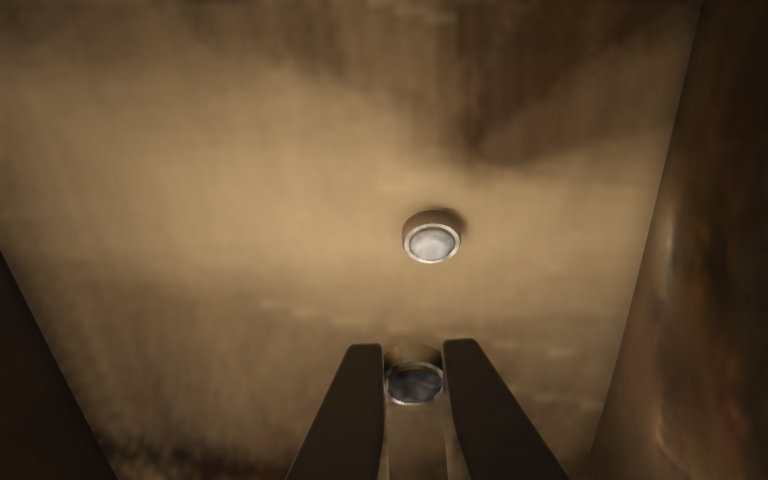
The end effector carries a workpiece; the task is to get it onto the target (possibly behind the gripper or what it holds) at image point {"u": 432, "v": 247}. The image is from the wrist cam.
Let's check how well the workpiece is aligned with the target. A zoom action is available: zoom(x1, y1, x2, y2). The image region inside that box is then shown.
zoom(290, 130, 560, 400)
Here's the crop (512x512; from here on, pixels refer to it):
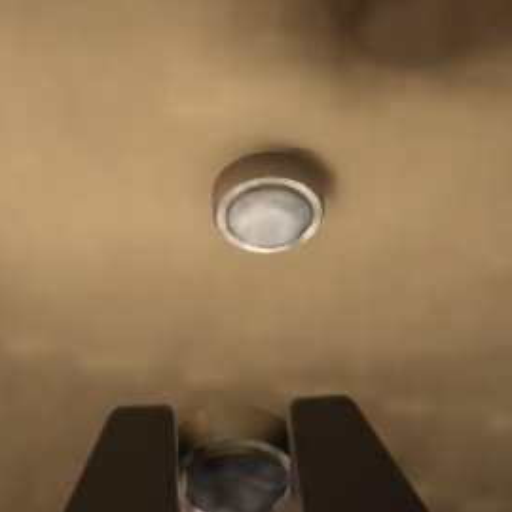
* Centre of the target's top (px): (269, 221)
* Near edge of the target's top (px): (267, 181)
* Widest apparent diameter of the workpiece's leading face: 133 px
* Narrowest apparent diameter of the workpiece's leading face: 89 px
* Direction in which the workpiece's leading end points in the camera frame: [-0.03, -0.64, 0.77]
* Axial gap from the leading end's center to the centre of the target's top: 23.4 mm
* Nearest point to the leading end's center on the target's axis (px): (287, 465)
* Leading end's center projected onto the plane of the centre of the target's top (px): (221, 203)
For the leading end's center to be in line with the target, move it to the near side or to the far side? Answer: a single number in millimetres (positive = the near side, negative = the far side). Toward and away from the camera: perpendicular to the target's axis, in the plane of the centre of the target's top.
-2.3
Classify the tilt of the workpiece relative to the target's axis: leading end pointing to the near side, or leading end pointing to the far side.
Far side
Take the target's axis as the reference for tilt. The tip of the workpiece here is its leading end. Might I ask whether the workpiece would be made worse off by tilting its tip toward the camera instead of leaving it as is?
No
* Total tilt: 4°
